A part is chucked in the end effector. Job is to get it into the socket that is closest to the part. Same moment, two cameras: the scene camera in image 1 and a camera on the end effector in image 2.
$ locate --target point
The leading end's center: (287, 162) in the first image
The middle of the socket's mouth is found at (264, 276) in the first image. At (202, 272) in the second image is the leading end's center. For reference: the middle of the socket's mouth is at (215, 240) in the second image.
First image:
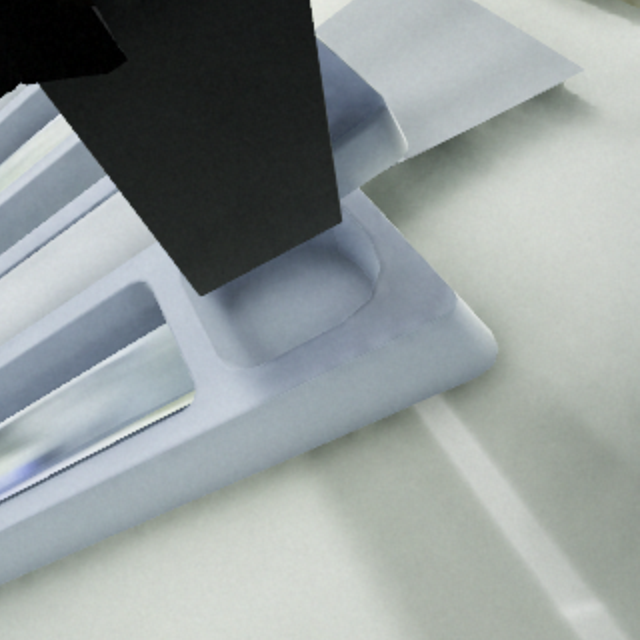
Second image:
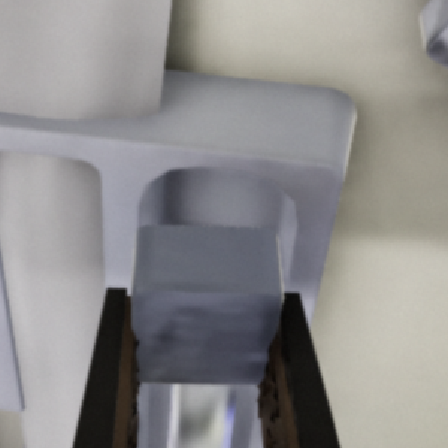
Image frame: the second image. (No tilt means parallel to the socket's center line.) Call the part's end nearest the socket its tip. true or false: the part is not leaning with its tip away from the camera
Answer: true
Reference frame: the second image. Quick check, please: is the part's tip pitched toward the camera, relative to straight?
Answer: Yes
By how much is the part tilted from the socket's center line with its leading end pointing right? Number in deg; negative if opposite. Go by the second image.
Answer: -7.8
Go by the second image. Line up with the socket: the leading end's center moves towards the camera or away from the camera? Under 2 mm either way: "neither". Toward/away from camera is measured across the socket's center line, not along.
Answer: Away
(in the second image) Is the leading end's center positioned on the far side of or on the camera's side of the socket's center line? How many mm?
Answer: Camera's side, 16.7 mm
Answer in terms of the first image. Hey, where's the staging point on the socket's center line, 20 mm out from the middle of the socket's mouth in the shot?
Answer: (228, 234)
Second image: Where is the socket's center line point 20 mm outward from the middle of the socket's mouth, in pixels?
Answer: (206, 300)
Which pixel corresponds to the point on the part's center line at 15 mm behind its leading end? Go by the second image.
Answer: (203, 333)
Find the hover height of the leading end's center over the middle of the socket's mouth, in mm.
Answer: 27.6 mm
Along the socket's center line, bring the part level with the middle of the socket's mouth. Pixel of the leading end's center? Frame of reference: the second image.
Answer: (216, 187)
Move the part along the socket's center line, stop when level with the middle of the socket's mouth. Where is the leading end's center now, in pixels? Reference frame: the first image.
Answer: (331, 232)
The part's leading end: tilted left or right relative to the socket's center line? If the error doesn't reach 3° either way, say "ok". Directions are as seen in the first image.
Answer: Right
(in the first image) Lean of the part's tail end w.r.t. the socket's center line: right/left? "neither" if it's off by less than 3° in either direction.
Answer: Left
